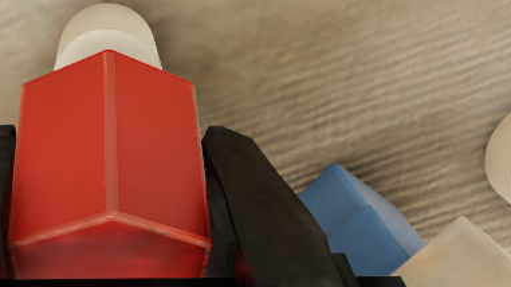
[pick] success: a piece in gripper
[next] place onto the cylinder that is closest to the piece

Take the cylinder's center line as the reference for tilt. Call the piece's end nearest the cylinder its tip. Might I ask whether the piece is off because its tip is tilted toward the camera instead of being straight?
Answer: Yes
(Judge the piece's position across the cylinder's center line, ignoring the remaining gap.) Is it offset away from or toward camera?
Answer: Away
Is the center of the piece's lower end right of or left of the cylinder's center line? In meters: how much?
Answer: Left, 0.0002 m
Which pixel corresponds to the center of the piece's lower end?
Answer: (107, 112)
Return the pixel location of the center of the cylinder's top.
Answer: (107, 82)
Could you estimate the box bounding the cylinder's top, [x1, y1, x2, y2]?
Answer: [51, 28, 163, 133]
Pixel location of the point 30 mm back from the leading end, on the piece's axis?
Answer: (109, 227)
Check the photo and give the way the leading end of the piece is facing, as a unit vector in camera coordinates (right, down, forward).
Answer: [0.01, -0.80, 0.59]
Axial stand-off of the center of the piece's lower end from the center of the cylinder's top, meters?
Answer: 0.0166 m
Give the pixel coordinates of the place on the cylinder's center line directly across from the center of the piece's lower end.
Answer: (108, 106)
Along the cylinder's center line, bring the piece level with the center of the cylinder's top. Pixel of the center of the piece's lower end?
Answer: (107, 88)
